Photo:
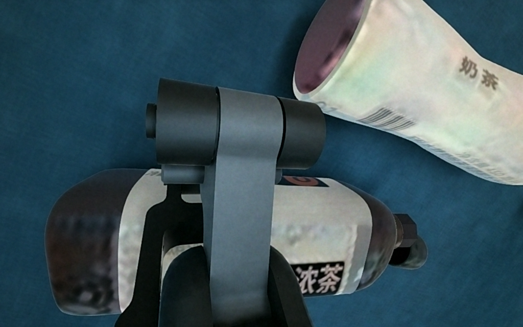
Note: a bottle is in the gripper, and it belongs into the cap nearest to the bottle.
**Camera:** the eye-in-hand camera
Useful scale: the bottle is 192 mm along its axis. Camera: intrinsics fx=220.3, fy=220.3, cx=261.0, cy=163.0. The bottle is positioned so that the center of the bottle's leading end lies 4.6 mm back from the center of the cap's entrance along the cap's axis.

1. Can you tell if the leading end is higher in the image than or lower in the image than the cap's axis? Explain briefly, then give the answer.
Leading end at (402, 229), cap at (393, 245)
Gap along the axis ≈ 4.6 mm
Pushed straight in, it lands at (407, 230)
Its miss has a component of 18.3 px toward the top of the picture
Scale that way ≈ 1.43 px/mm
Offset = 18.3 / 1.43 = 12.8 mm
Answer: Higher
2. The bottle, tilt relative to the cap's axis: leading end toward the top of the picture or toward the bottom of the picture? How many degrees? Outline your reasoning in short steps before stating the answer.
Leading end at (402, 229)
50 mm back along its center line: (338, 229)
If it were straight, that would be at (346, 212)
The difference has a component of 19.1 px toward the bottom of the picture
At about 1.62 px/mm, that's 19.1 / 1.62 = 11.8 mm
Its rear end leans asin(11.8 / 50) = 14° that way, so its leading end points toward the top of the picture
Answer: Up, 14 deg
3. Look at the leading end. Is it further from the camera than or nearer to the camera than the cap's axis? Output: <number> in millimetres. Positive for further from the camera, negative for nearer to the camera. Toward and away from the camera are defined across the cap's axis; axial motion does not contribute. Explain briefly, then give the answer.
Leading end at (402, 229), cap at (393, 245)
Gap along the axis ≈ 4.6 mm
Pushed straight in, it lands at (407, 230)
Its miss has a component of 11.6 px nearer to the camera
Scale that way ≈ 1.37 px/mm
Offset = 11.6 / 1.37 = 8.5 mm
Answer: -8.5
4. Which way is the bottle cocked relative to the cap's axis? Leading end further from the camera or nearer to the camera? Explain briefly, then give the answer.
If it were straight, the bottle would be seen about 37° from end-on
It's seen about 44° from end-on
Its rear end leans 44 - 37 = 7° further from the camera, so its leading end points nearer to the camera
Answer: Nearer
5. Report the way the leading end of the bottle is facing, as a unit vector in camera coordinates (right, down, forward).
[0.97, 0.06, 0.24]
